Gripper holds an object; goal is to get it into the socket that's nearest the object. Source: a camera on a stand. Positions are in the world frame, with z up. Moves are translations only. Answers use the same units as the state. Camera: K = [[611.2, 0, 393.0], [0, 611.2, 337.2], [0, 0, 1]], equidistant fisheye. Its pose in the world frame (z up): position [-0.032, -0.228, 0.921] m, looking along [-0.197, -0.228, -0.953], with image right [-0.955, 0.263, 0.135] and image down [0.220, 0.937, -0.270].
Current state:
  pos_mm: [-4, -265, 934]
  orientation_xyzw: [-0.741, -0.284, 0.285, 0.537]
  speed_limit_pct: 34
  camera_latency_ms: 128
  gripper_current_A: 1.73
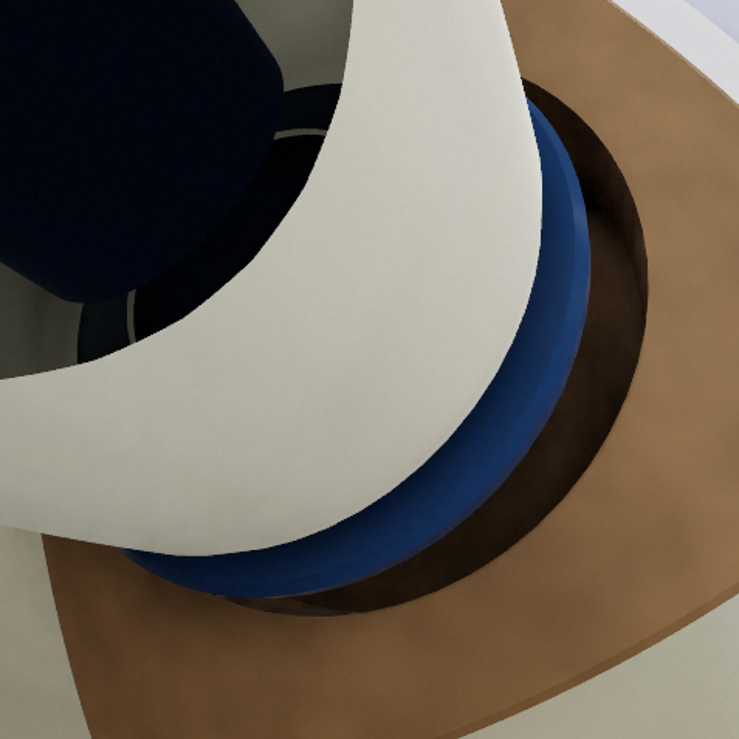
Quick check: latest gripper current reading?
1.73 A
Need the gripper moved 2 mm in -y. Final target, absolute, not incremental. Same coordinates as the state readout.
[-4, -267, 934]
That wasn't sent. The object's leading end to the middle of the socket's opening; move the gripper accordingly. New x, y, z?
[-8, -264, 933]
